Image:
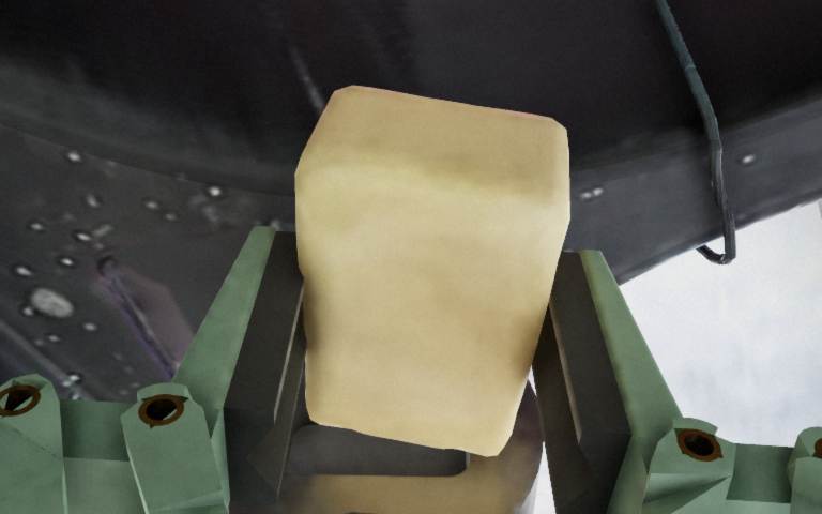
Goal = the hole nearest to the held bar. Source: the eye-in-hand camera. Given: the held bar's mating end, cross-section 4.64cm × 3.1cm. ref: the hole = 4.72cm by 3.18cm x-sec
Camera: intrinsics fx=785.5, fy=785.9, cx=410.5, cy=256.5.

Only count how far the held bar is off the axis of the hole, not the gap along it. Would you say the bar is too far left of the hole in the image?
No
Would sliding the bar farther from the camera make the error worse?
No
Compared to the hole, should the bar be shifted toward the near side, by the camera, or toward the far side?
Toward the far side, 1.4 mm.
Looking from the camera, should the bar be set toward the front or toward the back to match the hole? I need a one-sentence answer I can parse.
It should be set toward the back.
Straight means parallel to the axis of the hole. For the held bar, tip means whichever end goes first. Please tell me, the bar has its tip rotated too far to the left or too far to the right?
Too far to the left.
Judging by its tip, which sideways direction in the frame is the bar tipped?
Left
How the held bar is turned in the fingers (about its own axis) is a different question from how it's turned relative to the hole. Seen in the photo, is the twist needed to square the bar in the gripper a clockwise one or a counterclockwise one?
It's a counterclockwise twist.
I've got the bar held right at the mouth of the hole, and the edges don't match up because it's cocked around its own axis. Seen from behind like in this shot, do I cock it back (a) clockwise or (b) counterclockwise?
b
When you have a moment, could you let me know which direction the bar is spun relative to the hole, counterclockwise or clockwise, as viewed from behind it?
Clockwise
